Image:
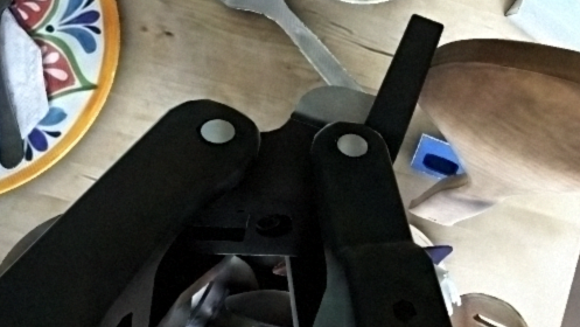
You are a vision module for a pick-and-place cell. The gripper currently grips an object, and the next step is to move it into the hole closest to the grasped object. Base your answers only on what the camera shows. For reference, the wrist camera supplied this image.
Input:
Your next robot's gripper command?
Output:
Tilt the object's tail end 4.7° left and 11.9° down in the image, pivoting on its leading end. Shift the object 14.4 mm right and 6.2 mm up in the image. Then push it straight in.
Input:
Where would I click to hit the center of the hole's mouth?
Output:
[440, 165]
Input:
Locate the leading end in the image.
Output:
[430, 213]
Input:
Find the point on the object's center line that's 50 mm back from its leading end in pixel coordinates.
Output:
[440, 207]
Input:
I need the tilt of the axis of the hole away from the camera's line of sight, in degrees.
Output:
5.6°
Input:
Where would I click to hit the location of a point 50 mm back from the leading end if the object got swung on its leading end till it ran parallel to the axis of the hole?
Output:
[432, 228]
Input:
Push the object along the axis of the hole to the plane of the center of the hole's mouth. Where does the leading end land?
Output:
[423, 172]
